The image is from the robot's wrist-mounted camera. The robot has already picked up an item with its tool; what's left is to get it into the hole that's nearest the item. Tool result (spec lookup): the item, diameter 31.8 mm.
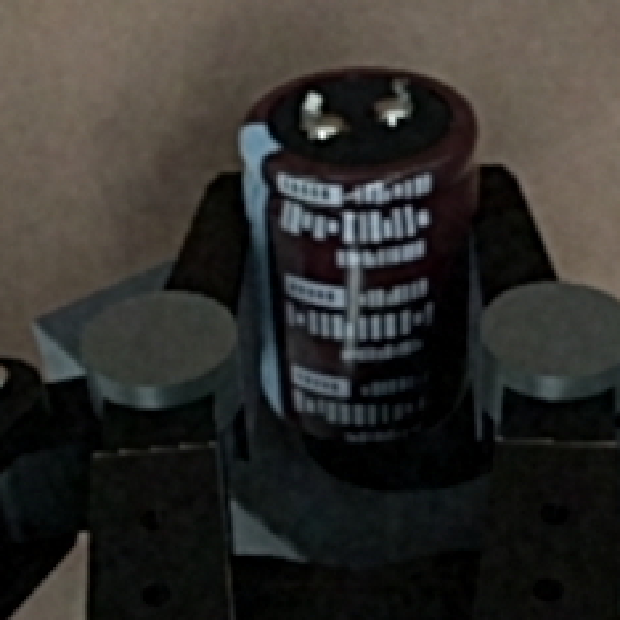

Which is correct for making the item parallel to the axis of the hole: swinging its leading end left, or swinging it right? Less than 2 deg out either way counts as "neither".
right
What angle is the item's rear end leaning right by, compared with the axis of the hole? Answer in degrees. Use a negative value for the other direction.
6
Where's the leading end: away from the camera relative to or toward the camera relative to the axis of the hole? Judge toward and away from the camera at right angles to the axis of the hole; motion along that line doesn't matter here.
away
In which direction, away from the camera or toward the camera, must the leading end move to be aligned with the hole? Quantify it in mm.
toward, 5.2 mm
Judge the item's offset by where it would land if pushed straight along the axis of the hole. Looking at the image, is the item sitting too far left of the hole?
Yes
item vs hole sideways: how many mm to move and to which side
7.2 mm, right
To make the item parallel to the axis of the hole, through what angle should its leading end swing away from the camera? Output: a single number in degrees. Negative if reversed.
-8
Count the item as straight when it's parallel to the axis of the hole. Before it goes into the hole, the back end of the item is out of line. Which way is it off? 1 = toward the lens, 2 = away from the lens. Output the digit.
1
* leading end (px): (366, 377)
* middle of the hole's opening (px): (420, 413)
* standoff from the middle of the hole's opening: 4.8 mm
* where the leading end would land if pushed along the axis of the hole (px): (371, 401)
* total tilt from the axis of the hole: 10 deg
